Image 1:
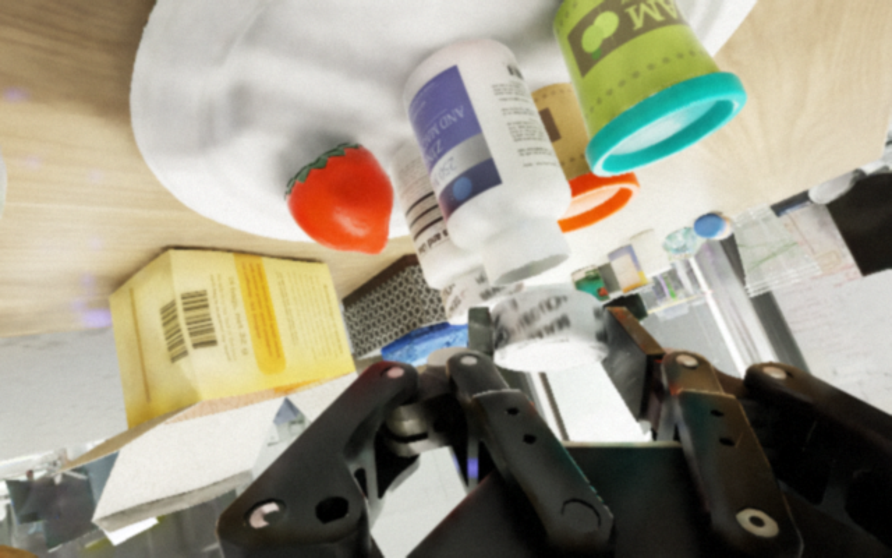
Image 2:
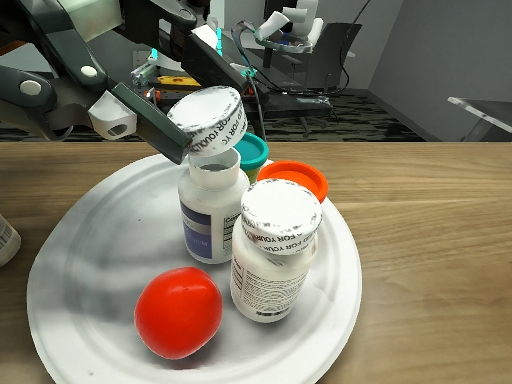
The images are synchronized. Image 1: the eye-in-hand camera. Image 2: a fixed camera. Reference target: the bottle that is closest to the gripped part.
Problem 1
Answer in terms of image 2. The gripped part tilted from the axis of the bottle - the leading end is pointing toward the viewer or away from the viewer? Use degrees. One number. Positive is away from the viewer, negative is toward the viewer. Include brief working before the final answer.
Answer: Leading end at [214, 134]
10 mm back along its center line: [207, 118]
If it were straight, that would be at [214, 117]
The difference has a component of 0.9 px toward the viewer
At about 0.86 px/mm, that's 0.9 / 0.86 = 1.0 mm
Its rear end leans asin(1.0 / 10) = 6° that way, so its leading end points away from the viewer
Answer: +6

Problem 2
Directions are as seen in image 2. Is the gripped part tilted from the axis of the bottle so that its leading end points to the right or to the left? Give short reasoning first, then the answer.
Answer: Leading end at [214, 134]
10 mm back along its center line: [207, 118]
If it were straight, that would be at [214, 117]
The difference has a component of 7.0 px to the left
At about 1.97 px/mm, that's 7.0 / 1.97 = 3.6 mm
Its rear end leans asin(3.6 / 10) = 21° that way, so its leading end points to the right
Answer: Right

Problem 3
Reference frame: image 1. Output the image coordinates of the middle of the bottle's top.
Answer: [530, 271]

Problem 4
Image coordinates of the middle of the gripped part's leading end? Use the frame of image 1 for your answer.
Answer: [545, 308]

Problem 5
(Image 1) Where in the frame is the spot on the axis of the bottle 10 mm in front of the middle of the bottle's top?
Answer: [540, 297]

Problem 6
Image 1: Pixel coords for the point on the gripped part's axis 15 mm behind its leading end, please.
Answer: [548, 350]

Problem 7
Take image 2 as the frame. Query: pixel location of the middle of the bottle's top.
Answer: [214, 156]

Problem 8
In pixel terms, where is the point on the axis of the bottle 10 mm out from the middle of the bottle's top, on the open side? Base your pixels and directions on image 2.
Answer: [214, 141]

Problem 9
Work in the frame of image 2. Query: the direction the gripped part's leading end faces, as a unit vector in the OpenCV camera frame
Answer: [0.24, 0.62, 0.75]

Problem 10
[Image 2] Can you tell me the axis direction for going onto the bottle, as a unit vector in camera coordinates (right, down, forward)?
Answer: [-0.11, 0.74, 0.66]

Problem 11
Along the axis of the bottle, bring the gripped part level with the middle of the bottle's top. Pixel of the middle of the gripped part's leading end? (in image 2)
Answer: [214, 156]

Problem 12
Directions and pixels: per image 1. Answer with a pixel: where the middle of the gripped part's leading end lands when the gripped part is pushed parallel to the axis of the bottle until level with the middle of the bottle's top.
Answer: [530, 271]
